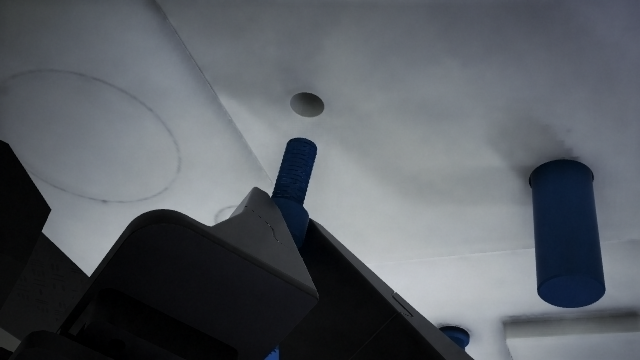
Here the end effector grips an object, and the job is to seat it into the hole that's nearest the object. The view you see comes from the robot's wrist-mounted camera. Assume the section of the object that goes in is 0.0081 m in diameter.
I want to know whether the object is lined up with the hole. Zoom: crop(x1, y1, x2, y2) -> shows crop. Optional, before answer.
crop(220, 90, 410, 280)
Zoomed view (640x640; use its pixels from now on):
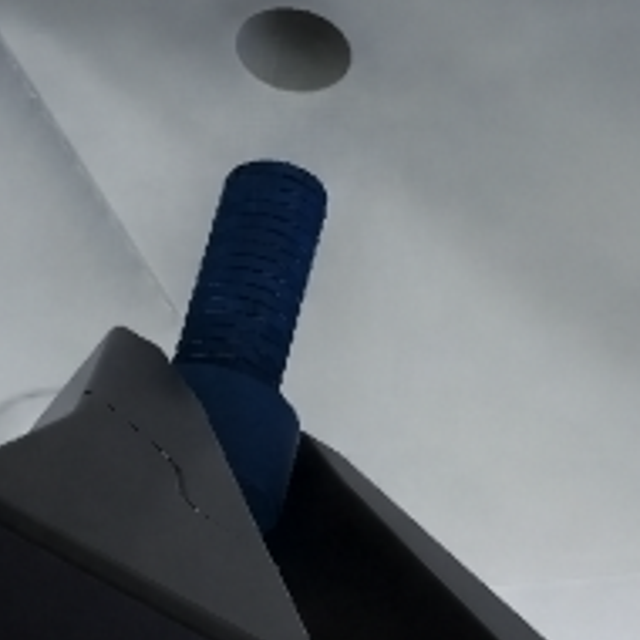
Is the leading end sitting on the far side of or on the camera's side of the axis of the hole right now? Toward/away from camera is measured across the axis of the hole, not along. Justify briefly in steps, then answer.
Leading end at (277, 191), hole at (292, 52)
Gap along the axis ≈ 10.4 mm
Pushed straight in, it lands at (296, 94)
Its miss has a component of 41.2 px away from the camera
Scale that way ≈ 8.83 px/mm
Offset = 41.2 / 8.83 = 4.7 mm
=> Far side
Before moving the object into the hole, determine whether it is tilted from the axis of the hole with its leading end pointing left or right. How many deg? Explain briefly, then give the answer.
Leading end at (277, 191)
20 mm back along its center line: (217, 408)
If it were straight, that would be at (235, 397)
The difference has a component of 15.6 px left
At about 13.85 px/mm, that's 15.6 / 13.85 = 1.1 mm
Its rear end leans asin(1.1 / 20) = 3° that way, so its leading end points right
=> Right, 3°
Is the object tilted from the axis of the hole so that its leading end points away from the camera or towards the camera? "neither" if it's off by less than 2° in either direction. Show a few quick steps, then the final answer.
Leading end at (277, 191)
20 mm back along its center line: (217, 408)
If it were straight, that would be at (235, 397)
The difference has a component of 16.1 px away from the camera
At about 8.2 px/mm, that's 16.1 / 8.2 = 2.0 mm
Its rear end leans asin(2.0 / 20) = 6° that way, so its leading end points towards the camera
=> Towards
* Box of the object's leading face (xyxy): [225, 158, 328, 223]
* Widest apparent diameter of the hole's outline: 115 px
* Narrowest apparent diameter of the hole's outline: 80 px
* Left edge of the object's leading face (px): (225, 178)
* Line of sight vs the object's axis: 55°
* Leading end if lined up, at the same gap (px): (272, 149)
